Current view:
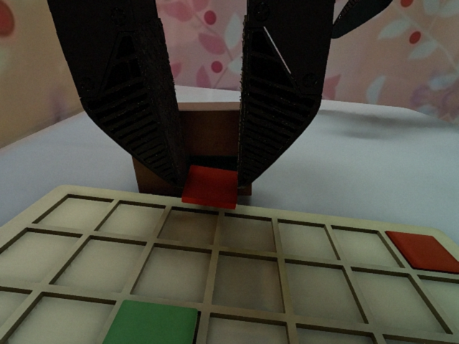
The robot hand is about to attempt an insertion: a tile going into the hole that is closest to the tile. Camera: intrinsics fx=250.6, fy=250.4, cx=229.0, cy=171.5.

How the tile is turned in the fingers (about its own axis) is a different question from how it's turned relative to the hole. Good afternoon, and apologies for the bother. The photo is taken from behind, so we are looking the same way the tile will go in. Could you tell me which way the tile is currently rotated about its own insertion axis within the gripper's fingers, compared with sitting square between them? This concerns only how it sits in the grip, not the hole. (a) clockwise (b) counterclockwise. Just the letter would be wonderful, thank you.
a

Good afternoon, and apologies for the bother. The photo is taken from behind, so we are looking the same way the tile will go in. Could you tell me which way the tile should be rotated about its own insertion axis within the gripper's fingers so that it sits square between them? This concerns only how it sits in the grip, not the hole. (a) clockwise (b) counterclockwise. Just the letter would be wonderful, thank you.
b

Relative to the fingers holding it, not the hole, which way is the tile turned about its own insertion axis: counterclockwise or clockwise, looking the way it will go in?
Clockwise

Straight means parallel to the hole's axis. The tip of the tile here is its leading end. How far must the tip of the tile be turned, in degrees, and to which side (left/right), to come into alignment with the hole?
4 degrees, right

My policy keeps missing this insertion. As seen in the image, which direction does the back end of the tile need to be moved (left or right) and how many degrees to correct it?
Left, 4 degrees

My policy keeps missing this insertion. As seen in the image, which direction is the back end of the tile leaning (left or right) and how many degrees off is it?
Right, 4 degrees

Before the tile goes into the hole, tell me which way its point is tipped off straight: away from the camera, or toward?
Toward

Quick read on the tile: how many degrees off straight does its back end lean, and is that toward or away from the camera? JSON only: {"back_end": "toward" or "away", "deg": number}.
{"back_end": "away", "deg": 9}

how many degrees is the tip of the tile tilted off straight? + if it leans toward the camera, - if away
+9°

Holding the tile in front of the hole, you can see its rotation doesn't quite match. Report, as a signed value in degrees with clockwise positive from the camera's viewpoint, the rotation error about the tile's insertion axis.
+10 degrees

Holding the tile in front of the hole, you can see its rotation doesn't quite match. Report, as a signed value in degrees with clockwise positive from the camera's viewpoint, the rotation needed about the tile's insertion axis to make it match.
-10 degrees

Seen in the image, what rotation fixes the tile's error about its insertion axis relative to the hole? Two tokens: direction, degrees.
anticlockwise 10

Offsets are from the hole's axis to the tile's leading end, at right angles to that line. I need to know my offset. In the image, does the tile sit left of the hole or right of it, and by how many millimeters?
Right of it, 2.6 mm
